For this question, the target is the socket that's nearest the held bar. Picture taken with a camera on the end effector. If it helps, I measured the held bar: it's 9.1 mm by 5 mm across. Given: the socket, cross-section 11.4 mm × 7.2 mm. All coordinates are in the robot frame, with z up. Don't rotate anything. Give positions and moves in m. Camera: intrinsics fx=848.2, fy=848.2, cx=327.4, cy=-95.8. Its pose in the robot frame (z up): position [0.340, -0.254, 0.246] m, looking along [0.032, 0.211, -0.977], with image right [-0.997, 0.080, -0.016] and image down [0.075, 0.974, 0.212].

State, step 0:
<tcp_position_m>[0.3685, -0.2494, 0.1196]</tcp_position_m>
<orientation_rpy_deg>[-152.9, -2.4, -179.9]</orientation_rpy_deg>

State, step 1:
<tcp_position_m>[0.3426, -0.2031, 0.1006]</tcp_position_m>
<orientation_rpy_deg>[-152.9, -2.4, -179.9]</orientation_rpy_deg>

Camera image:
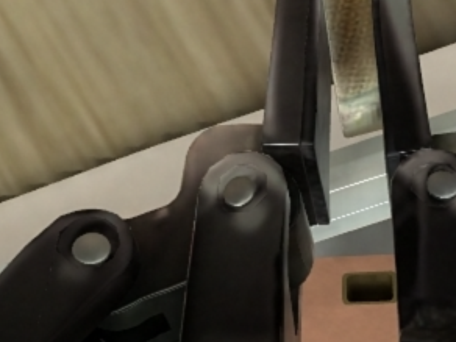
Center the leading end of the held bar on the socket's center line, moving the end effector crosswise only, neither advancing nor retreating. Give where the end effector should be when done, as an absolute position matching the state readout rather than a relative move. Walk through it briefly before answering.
Now at [0.3426, -0.2031, 0.1006]
Move by [0.0018, -0.0008, -0.0022]
x: 0.3426 + 0.0018 = 0.3444
y: -0.2031 - 0.0008 = -0.2039
z: 0.1006 - 0.0022 = 0.0984
So: [0.3444, -0.2039, 0.0984]
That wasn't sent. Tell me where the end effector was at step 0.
[0.3685, -0.2494, 0.1196]
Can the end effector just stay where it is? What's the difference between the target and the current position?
[0.0000, 0.0000, 0.0000]
